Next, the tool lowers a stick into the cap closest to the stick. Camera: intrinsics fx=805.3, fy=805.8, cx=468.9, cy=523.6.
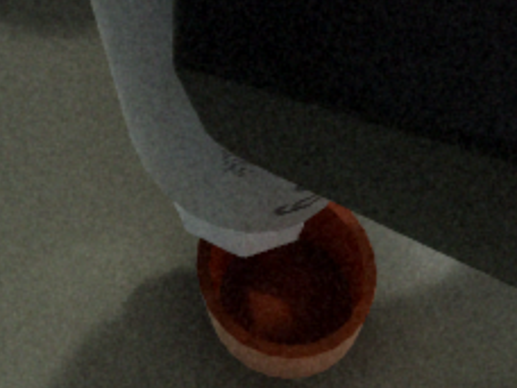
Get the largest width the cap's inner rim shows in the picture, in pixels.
159 px
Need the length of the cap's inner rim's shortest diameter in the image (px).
147 px
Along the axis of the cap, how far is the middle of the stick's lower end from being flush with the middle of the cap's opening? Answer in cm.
0.6 cm
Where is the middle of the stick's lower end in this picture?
(241, 180)
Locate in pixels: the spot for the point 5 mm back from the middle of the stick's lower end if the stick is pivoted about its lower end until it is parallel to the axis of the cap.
(239, 163)
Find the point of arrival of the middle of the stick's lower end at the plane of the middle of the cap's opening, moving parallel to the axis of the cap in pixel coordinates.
(243, 199)
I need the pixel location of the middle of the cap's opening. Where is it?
(288, 269)
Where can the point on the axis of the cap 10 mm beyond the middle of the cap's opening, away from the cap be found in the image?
(290, 244)
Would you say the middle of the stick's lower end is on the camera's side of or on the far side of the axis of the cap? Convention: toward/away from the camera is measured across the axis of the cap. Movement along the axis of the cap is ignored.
far side
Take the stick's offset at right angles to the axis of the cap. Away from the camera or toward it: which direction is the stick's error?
Away from the camera.
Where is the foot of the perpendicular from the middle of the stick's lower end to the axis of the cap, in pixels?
(289, 255)
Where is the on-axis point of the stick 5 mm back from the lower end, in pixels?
(242, 165)
